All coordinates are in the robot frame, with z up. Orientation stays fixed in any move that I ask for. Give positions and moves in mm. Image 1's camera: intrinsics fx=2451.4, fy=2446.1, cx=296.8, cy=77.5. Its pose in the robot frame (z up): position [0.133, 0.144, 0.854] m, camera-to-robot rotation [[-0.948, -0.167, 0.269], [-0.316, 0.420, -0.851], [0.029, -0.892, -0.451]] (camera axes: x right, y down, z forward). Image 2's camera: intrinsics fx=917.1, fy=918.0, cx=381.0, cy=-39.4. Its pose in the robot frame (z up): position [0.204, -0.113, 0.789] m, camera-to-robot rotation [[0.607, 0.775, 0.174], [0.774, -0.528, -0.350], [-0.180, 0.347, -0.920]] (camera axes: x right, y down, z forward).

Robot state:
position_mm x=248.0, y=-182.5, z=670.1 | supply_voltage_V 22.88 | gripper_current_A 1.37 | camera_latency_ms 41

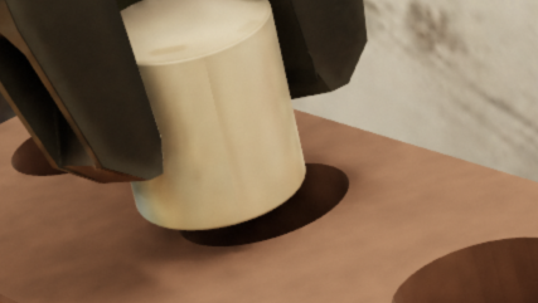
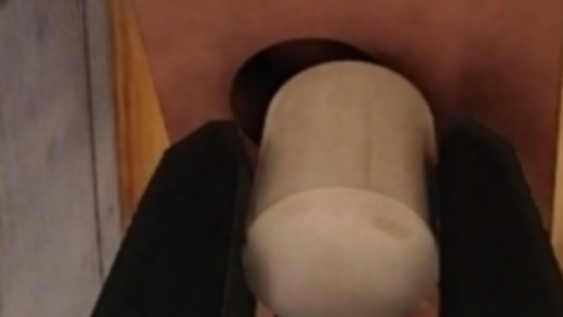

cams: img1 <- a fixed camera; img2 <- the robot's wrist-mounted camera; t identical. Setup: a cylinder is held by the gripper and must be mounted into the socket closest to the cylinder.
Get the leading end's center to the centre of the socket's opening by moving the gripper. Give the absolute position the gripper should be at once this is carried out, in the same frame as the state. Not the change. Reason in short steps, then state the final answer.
Now at x=248.0, y=-182.5, z=670.1
Move by x=-5.8, y=-4.7, z=-4.3
x: 248.0 - 5.8 = 242.2
y: -182.5 - 4.7 = -187.2
z: 670.1 - 4.3 = 665.8
=> x=242.2, y=-187.2, z=665.8

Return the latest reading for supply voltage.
22.88 V
